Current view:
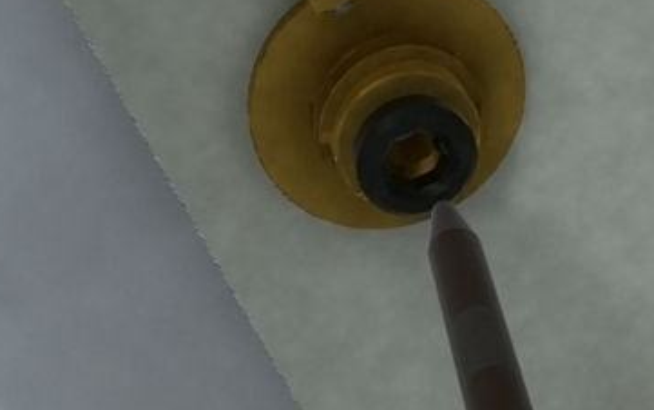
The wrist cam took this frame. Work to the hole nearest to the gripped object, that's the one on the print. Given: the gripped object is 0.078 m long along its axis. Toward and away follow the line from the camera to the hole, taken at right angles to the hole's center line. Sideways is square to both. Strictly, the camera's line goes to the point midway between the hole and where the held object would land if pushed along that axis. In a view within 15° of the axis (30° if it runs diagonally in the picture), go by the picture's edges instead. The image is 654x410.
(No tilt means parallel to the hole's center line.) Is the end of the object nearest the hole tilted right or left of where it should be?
right
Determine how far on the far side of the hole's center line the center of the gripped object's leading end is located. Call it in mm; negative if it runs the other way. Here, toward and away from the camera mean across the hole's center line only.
+7.2
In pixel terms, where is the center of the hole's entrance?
(419, 165)
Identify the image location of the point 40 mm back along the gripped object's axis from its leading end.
(492, 387)
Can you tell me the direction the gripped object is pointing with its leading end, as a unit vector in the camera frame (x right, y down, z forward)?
[-0.14, -0.42, 0.90]
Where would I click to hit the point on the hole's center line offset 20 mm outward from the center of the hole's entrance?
(453, 233)
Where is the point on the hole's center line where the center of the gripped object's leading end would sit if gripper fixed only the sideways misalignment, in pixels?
(422, 171)
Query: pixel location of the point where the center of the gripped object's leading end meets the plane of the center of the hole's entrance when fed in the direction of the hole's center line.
(440, 202)
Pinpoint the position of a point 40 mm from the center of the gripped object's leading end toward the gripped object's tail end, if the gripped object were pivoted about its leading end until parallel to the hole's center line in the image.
(524, 368)
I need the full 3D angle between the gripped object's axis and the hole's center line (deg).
6°
